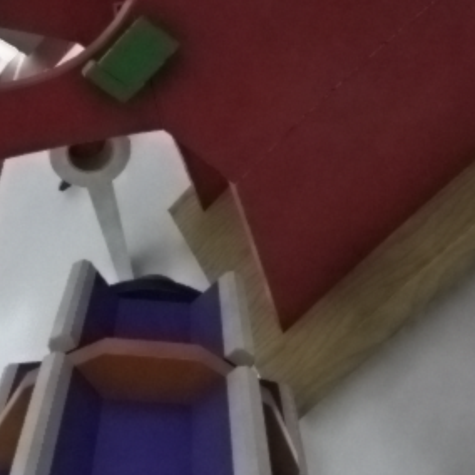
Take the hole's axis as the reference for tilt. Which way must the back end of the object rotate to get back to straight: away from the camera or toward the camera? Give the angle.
Away from the camera, 7°
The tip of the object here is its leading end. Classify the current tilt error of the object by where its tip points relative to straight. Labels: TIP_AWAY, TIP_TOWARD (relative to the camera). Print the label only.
TIP_AWAY
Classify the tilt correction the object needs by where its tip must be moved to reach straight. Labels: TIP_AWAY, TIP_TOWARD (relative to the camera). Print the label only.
TIP_TOWARD
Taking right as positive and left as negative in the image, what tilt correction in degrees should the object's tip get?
-11°
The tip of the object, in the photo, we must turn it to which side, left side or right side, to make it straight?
left
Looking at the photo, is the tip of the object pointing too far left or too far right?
It's pointing too far right.
